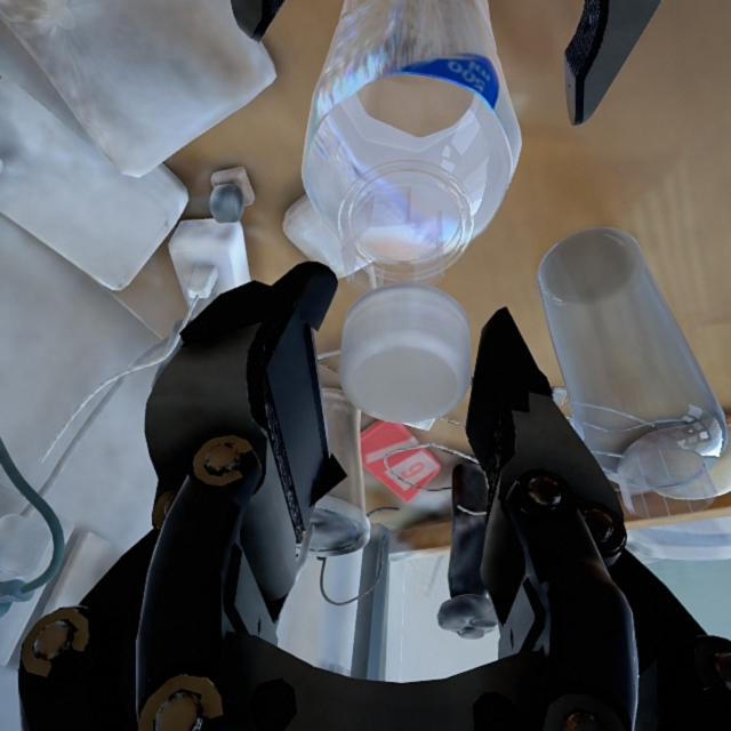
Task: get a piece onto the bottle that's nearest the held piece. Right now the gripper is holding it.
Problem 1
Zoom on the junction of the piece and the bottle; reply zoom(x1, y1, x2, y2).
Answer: zoom(270, 190, 540, 460)
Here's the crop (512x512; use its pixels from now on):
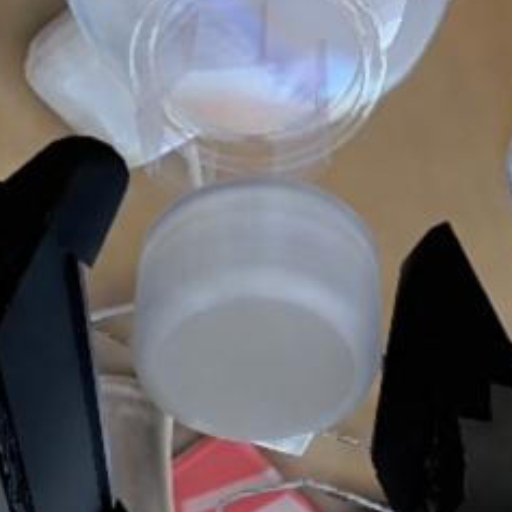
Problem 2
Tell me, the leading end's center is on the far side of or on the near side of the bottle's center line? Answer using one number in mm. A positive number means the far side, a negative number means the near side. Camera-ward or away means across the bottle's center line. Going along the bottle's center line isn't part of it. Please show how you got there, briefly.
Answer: Leading end at [257, 268], bottle at [233, 141]
Gap along the axis ≈ 6.7 mm
Pushed straight on, it lands at [259, 232]
Its miss has a component of 90.0 px to the far side
Scale that way ≈ 6.26 px/mm
Offset = 90.0 / 6.26 = 14.4 mm
Answer: 14.4
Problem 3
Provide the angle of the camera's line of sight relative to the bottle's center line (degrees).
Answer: 36 degrees
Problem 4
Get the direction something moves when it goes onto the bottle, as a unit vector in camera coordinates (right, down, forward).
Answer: [0.07, -0.73, 0.68]
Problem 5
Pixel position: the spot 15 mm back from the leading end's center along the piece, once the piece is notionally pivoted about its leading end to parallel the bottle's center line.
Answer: [254, 356]
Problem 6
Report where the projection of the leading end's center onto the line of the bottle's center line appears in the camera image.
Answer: [230, 176]
